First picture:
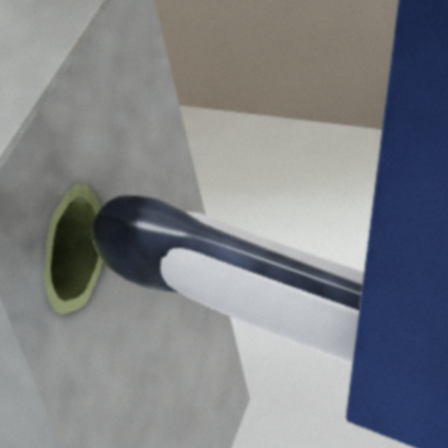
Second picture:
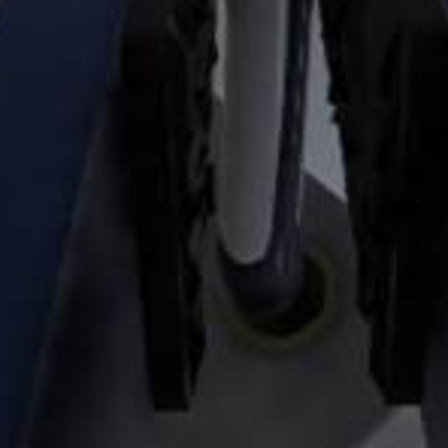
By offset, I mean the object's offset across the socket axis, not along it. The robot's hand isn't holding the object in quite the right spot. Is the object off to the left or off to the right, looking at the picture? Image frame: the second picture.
It's off to the left.

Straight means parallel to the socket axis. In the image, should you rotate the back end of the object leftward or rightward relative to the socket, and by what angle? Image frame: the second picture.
Leftward, 15°

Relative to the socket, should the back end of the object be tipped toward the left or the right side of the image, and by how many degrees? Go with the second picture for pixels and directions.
Toward the left side, 15 degrees

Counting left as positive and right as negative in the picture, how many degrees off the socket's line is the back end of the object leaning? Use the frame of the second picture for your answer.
-15°

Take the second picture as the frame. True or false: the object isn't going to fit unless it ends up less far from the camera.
False

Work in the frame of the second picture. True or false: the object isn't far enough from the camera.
True
